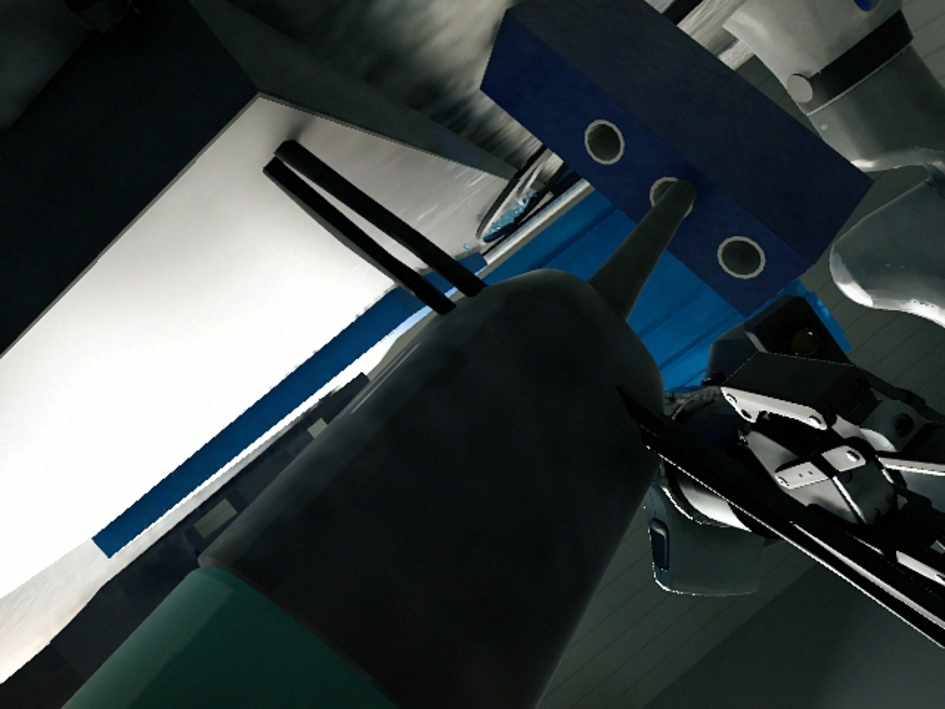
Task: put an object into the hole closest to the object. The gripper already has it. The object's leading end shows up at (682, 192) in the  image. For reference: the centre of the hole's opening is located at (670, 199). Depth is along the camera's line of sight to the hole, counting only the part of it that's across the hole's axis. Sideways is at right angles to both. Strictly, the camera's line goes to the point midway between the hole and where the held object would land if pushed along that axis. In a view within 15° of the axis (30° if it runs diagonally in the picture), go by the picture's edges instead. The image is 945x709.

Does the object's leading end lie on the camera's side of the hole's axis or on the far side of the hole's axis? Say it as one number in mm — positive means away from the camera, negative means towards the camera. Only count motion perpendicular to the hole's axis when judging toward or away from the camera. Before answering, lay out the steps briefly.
Leading end at (682, 192), hole at (670, 199)
Gap along the axis ≈ 3.2 mm
Pushed straight in, it lands at (688, 187)
Its miss has a component of 20.6 px towards the camera
Scale that way ≈ 3.08 px/mm
Offset = 20.6 / 3.08 = 6.7 mm
Answer: -6.7

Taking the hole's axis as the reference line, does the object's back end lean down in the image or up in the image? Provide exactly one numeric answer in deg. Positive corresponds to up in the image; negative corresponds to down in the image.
-7

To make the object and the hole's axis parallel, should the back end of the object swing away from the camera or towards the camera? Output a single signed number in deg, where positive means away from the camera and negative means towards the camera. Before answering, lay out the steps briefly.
If it were straight, the object would be seen about 36° from end-on
It's seen about 34° from end-on
Its back end leans 36 - 34 = 2° towards the camera, so its leading end points away from the camera
Answer: 2

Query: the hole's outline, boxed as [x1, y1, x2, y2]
[653, 180, 689, 216]

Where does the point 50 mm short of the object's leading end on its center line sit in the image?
(608, 296)

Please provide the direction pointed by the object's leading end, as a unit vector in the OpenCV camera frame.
[0.54, -0.64, 0.55]

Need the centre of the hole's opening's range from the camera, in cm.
19.3 cm

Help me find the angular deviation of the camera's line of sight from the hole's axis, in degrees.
37°

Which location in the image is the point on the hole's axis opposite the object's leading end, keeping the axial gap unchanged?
(665, 203)

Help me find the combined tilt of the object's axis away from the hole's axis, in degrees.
8°
